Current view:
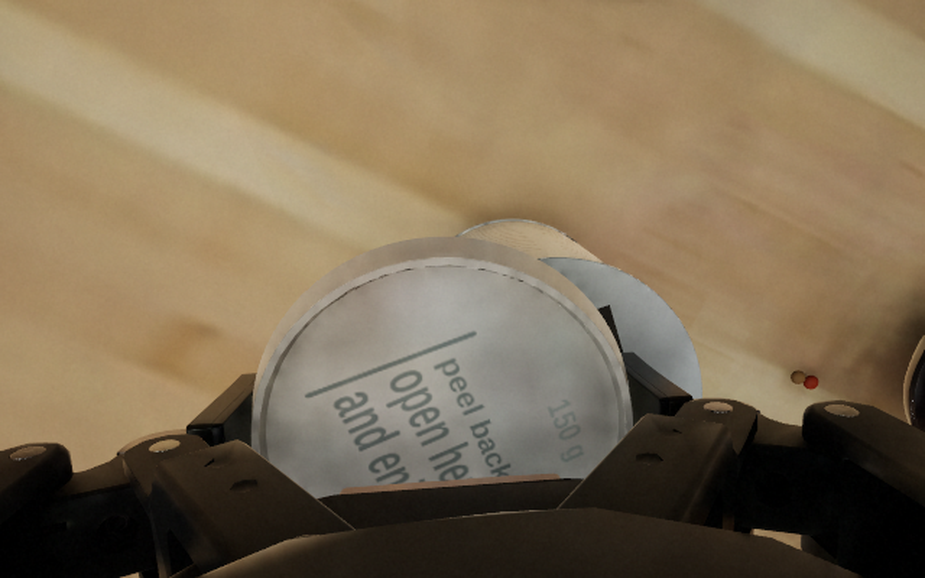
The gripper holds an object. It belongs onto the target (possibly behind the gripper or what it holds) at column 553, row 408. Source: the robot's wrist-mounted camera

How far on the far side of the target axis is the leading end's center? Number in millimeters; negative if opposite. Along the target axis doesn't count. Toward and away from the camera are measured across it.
-13.1
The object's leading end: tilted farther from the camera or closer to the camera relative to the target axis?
closer
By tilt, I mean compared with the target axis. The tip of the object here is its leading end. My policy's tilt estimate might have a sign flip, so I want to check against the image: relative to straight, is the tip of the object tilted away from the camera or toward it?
The tip is tilted toward the camera.
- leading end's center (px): [443, 421]
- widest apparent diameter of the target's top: 306 px
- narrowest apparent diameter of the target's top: 281 px
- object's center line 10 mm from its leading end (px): [445, 444]
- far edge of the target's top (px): [587, 541]
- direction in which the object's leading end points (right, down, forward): [-0.06, -0.26, 0.96]
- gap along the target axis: 21.6 mm
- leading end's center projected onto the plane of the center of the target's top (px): [442, 386]
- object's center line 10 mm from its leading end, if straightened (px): [444, 441]
